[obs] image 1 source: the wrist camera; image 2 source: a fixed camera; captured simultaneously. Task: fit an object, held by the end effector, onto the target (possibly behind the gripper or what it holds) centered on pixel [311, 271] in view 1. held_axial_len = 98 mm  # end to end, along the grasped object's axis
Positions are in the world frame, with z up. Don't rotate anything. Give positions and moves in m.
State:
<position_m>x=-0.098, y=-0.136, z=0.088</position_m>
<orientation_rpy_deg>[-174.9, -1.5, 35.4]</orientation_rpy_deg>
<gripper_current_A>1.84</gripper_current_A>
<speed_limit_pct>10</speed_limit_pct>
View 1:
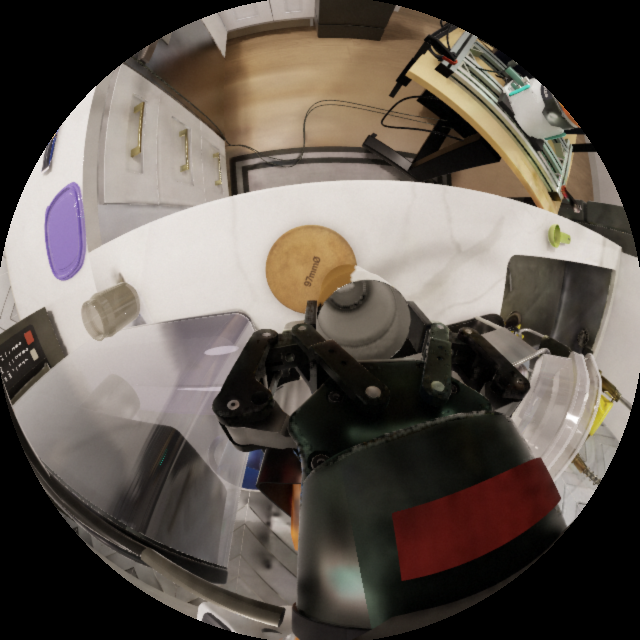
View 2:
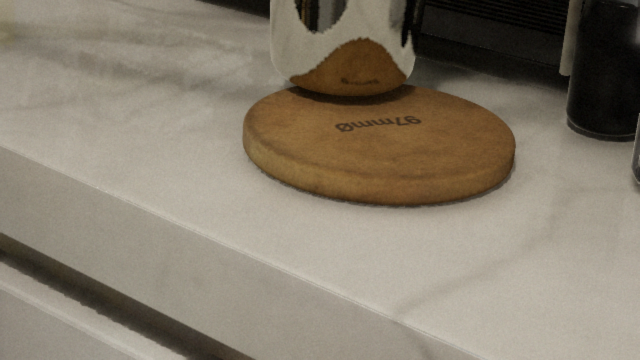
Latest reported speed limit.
10%
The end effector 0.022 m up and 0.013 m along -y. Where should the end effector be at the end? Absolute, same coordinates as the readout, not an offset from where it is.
x=-0.098, y=-0.149, z=0.110
